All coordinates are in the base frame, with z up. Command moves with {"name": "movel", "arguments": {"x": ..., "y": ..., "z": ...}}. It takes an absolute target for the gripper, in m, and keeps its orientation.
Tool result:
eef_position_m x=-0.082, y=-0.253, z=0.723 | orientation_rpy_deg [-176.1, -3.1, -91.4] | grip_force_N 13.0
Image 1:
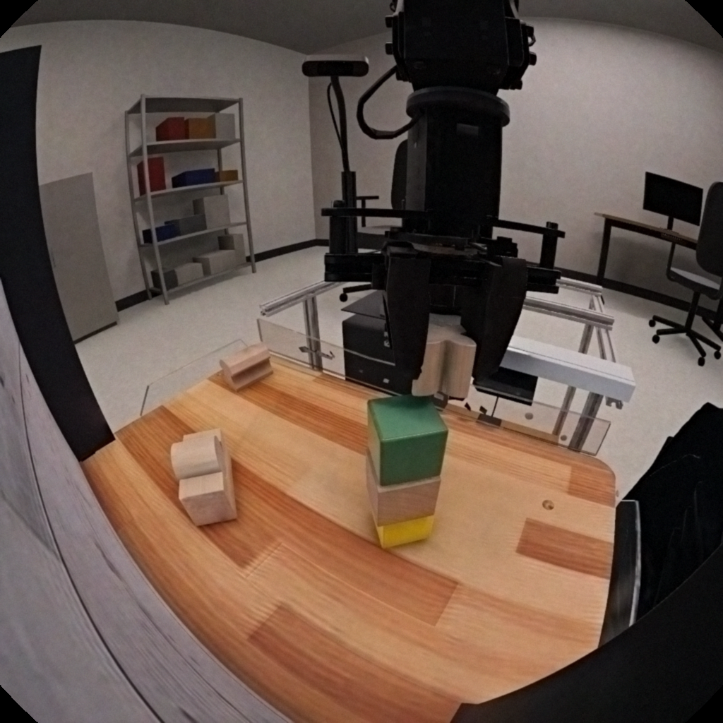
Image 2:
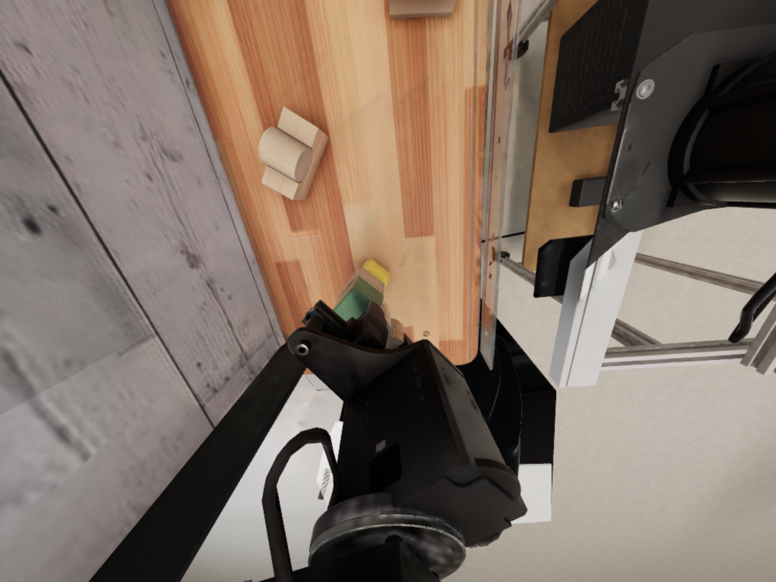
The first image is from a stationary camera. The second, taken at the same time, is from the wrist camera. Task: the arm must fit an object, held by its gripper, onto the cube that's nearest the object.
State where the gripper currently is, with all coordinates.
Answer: x=-0.082, y=-0.253, z=0.723

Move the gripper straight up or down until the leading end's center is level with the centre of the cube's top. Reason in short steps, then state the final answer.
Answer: Now at x=-0.082, y=-0.253, z=0.723
Move by x=0.000, y=0.000, z=-0.007
x: -0.082 + 0.000 = -0.082
y: -0.253 + 0.000 = -0.253
z: 0.723 - 0.007 = 0.716
=> {"name": "movel", "arguments": {"x": -0.082, "y": -0.253, "z": 0.716}}
